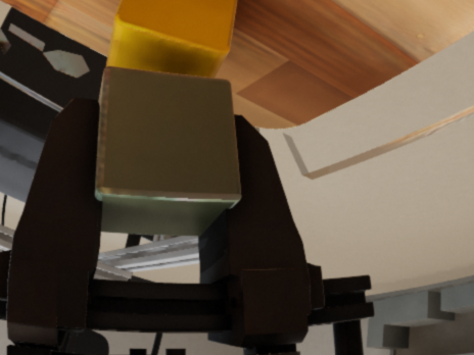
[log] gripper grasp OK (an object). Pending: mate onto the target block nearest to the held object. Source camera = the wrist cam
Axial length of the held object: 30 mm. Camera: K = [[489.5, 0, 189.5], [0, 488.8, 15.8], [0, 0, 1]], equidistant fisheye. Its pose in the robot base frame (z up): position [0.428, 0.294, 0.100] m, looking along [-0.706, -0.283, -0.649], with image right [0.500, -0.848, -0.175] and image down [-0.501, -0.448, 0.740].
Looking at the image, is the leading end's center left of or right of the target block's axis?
right

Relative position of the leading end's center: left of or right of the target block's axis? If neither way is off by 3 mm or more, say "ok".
ok

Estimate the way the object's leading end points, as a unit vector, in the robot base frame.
[-0.10, 0.19, -0.98]

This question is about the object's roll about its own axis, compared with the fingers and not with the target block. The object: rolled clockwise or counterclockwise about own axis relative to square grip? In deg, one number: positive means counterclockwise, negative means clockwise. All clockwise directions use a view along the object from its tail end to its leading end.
-1

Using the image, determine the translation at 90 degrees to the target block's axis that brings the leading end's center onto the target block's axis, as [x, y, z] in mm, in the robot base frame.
[-1.2, 1.1, 0.0]

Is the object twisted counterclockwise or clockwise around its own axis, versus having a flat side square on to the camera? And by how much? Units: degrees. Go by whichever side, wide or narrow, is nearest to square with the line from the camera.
clockwise, 10°

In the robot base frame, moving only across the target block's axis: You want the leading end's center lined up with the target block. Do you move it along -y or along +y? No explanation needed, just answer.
+y

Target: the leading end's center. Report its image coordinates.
[157, 102]

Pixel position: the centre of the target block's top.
[159, 71]

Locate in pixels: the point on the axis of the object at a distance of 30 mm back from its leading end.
[158, 218]

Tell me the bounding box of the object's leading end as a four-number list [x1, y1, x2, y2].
[94, 62, 231, 132]

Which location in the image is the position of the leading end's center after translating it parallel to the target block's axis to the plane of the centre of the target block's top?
[165, 71]

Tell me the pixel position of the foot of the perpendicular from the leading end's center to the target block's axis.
[151, 102]

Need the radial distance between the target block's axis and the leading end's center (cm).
0.17 cm
